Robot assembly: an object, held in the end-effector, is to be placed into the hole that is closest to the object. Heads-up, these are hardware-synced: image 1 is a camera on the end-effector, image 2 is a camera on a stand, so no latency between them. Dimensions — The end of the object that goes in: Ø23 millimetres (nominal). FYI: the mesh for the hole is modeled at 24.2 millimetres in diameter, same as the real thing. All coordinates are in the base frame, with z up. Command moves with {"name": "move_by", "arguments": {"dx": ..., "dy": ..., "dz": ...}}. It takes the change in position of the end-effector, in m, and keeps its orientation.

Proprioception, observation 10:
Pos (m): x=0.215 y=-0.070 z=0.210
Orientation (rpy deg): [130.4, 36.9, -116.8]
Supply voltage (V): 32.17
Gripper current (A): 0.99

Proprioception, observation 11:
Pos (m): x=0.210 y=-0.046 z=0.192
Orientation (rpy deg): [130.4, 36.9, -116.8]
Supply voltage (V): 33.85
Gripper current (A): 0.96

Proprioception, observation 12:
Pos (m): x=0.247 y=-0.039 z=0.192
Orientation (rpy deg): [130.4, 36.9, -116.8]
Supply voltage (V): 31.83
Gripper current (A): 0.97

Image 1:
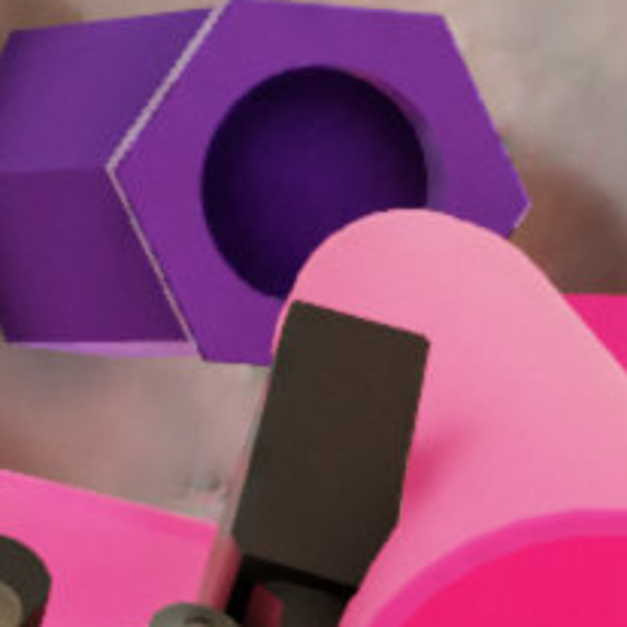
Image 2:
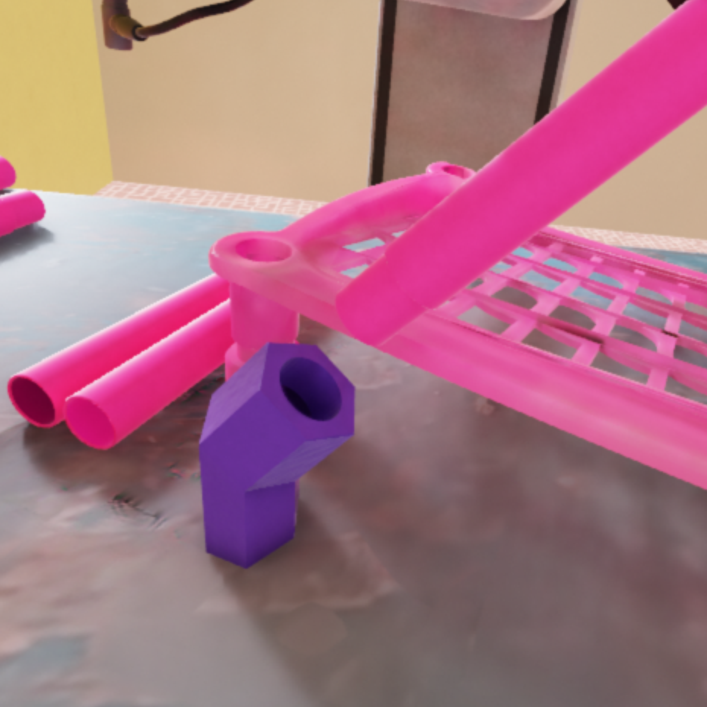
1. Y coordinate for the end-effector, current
-0.039
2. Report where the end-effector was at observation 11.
x=0.210 y=-0.046 z=0.192
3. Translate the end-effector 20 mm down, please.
{"name": "move_by", "arguments": {"dx": 0.000, "dy": 0.000, "dz": -0.020}}
